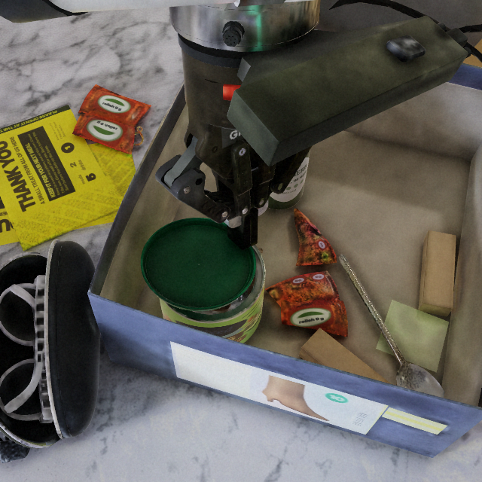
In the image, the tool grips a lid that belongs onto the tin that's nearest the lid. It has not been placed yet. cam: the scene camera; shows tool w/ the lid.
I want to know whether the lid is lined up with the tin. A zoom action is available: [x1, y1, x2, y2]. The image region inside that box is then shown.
[90, 150, 340, 400]
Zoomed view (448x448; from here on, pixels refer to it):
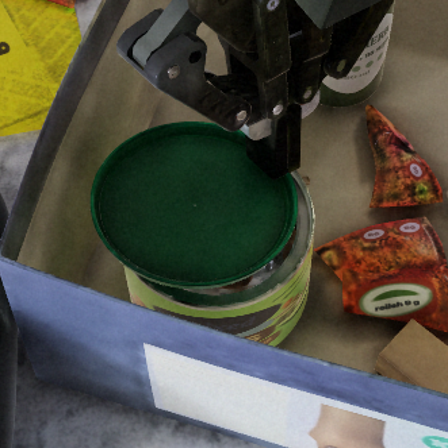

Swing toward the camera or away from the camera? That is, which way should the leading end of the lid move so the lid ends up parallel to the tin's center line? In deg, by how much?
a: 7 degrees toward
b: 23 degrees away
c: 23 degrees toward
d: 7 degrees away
d

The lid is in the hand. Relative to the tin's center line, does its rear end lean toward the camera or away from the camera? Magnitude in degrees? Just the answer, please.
7 degrees away

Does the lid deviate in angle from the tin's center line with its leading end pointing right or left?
left

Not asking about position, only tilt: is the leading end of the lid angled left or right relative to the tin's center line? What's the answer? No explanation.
left

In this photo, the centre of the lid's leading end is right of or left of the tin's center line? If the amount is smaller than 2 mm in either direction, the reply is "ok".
left
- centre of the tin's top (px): (216, 217)
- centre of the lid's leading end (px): (194, 206)
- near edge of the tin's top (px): (222, 308)
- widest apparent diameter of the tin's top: 199 px
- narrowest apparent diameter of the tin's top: 172 px
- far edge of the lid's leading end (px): (189, 131)
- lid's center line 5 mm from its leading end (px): (195, 199)
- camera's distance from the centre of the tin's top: 49.4 cm
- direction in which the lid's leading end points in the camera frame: [-0.09, 0.63, 0.77]
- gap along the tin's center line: 10.0 mm
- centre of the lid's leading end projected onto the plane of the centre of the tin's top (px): (195, 218)
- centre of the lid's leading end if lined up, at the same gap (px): (215, 206)
